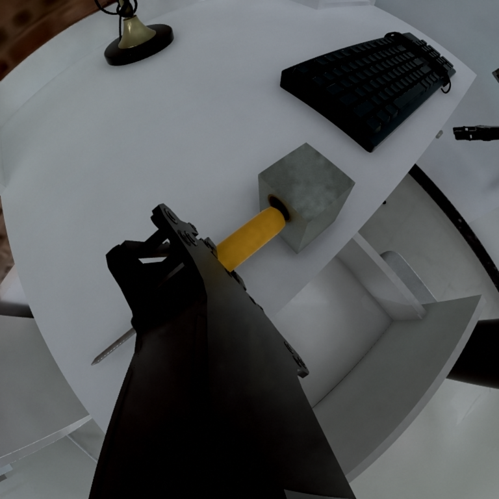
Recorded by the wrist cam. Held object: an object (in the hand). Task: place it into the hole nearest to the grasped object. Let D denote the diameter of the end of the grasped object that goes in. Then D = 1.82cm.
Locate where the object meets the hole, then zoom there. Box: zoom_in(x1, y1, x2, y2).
zoom_in(180, 160, 310, 290)
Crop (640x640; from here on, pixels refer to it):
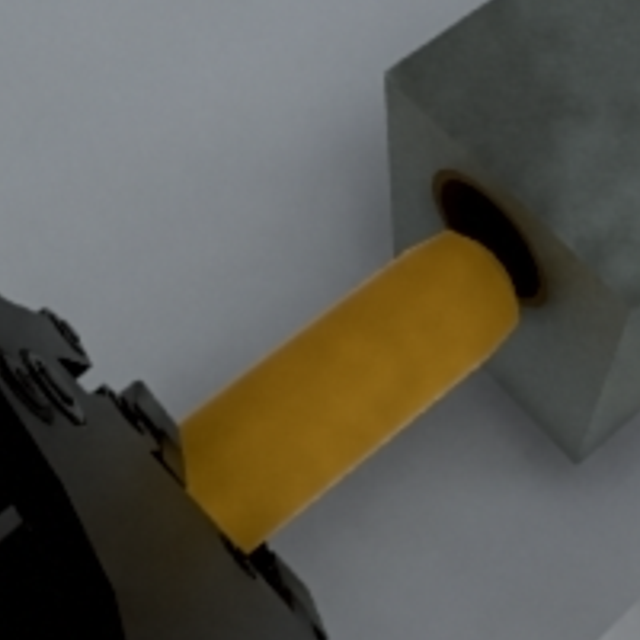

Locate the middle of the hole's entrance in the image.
(488, 239)

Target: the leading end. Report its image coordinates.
(490, 270)

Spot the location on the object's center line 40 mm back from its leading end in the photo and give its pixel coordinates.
(257, 452)

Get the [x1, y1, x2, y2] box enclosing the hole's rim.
[440, 179, 539, 298]

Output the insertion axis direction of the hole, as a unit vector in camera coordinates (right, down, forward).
[0.77, -0.62, 0.17]

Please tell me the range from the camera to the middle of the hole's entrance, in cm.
16.5 cm

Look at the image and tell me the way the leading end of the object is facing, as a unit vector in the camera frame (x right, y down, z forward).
[0.77, -0.61, 0.16]

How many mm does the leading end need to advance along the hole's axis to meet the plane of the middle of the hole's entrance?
2.5 mm

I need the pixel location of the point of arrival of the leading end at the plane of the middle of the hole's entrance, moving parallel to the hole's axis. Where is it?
(503, 259)

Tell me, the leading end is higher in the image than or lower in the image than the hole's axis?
Lower

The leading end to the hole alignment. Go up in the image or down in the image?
Up

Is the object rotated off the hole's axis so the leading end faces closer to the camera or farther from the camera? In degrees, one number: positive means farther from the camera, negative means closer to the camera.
-0.8

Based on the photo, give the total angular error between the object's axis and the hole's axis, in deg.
0.9°
